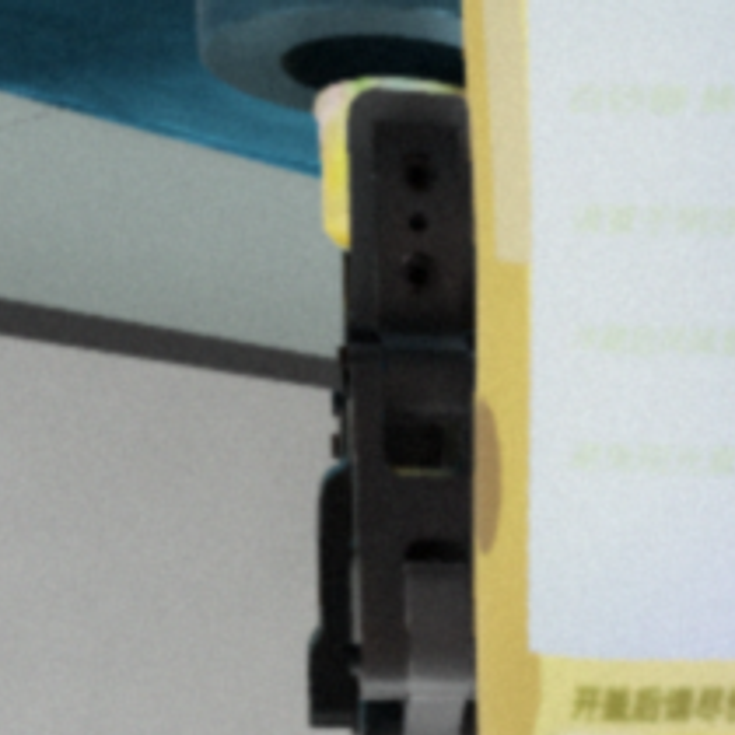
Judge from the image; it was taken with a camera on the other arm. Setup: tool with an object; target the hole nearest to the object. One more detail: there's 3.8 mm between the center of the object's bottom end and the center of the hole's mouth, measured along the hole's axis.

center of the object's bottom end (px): (411, 107)
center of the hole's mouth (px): (393, 71)
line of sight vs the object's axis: 75°
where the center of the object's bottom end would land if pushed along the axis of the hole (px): (411, 84)
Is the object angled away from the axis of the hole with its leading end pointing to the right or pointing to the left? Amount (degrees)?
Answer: 1° left
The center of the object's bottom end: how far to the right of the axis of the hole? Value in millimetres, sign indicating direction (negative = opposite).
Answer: 3.0
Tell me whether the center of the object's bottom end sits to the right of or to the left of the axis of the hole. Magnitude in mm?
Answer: 3.0 mm right
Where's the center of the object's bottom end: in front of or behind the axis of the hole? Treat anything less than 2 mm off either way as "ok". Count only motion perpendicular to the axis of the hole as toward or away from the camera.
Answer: behind
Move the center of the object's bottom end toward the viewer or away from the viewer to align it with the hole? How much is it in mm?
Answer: 7.2 mm toward
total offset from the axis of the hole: 7.8 mm
